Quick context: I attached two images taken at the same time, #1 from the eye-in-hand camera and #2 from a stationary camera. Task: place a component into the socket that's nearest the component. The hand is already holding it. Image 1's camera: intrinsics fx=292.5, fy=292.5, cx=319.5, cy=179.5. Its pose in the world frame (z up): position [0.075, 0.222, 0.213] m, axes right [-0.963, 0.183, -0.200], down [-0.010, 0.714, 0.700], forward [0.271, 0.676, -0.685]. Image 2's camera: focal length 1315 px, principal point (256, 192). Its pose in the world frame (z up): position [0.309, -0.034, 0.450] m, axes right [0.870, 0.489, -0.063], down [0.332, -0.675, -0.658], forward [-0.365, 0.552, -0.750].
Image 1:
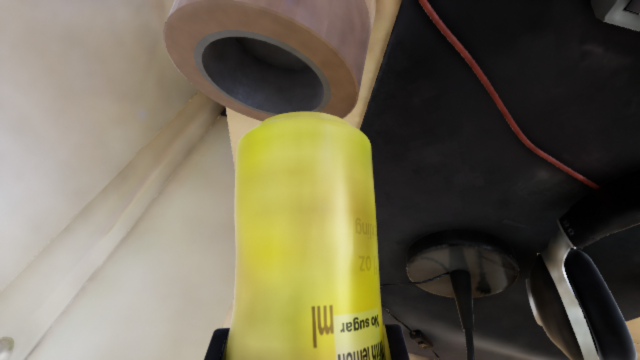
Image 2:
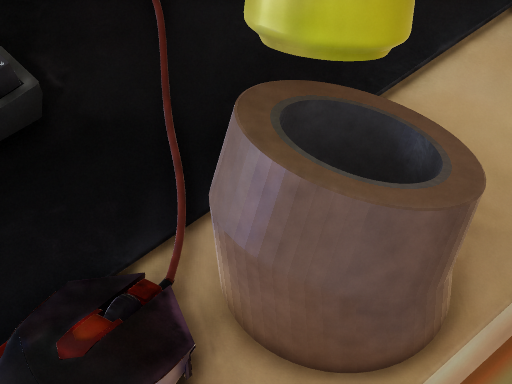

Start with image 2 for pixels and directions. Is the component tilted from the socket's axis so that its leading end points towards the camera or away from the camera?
Towards

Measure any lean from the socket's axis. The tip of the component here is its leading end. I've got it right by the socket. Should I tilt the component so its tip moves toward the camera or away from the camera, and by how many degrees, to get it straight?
Tip away from the camera, 7.2°

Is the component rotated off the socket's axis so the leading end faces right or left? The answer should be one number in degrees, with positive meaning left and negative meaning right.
-10.5

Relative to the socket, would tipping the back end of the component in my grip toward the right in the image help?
Yes

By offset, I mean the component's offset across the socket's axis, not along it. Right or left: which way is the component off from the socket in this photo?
It's off to the left.

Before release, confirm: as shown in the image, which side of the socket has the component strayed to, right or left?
Left

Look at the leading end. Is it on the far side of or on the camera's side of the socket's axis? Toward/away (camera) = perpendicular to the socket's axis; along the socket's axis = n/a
Far side

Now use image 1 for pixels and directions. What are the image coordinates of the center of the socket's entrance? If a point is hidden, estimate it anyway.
(264, 83)

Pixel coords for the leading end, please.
(304, 135)

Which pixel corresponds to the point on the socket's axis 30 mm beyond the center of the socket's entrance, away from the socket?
(250, 132)

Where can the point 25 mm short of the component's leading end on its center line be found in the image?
(305, 182)

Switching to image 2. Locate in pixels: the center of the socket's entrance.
(361, 139)

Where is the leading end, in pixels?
(323, 46)

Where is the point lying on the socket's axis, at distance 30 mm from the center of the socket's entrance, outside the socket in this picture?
(384, 71)

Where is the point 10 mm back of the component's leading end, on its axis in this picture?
(326, 21)

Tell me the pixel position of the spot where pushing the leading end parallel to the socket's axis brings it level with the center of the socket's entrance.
(304, 107)

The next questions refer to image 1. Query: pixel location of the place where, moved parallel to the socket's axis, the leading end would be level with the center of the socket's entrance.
(315, 89)
